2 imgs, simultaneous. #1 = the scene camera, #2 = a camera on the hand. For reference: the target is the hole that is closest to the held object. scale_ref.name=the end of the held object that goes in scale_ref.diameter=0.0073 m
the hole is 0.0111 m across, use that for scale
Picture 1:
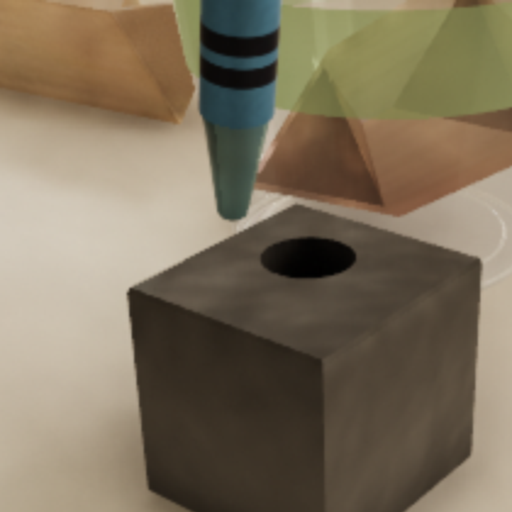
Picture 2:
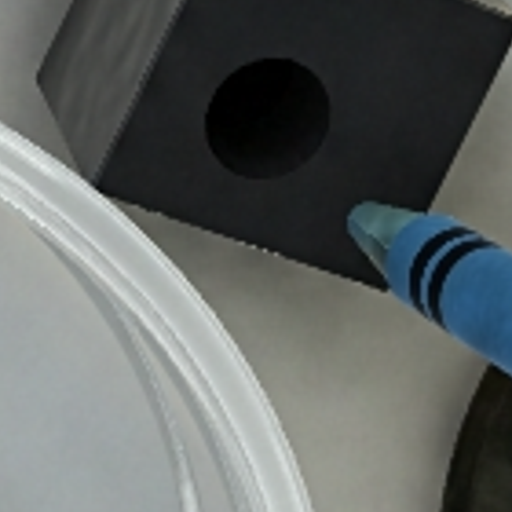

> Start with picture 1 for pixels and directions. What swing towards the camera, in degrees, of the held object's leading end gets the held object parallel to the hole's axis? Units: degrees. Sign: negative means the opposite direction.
+10
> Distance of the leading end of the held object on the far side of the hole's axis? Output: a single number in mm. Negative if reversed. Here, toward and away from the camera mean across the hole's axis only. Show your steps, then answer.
Picture 1: leading end at [232, 214], hole at [308, 257]
Picture 2: leading end at [363, 219], hole at [268, 119]
Let g be the gap along the axis, d the offset away from picture 1's camera, and s the offset to the right in picture 1
s ≈ -8.3 mm
In picture 1 it looks 4.8 mm out along the axis: 0.9 g + 0.43 d + 0.01 s = 4.8
In picture 2 it looks 1.8 mm across the axis (right is positive): -0.96 d + 0.29 s = 1.8
Solving: g = 7.5 mm, d = -4.4 mm
Answer: -4.4
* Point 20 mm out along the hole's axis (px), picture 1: [304, 88]
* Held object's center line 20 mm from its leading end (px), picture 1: [239, 44]
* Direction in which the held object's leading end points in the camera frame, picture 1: [-0.08, 0.76, 0.65]
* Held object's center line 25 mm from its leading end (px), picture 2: [499, 305]
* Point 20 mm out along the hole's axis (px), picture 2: [332, 211]
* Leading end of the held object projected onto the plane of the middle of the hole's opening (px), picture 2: [339, 185]
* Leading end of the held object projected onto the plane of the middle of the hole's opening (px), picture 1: [235, 276]
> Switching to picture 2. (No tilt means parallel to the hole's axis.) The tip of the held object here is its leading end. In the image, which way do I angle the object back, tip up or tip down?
Tip up
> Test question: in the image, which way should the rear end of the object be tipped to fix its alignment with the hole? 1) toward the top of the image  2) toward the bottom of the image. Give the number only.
2
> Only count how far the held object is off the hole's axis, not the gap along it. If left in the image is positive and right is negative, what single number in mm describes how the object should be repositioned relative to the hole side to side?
+6.2 mm
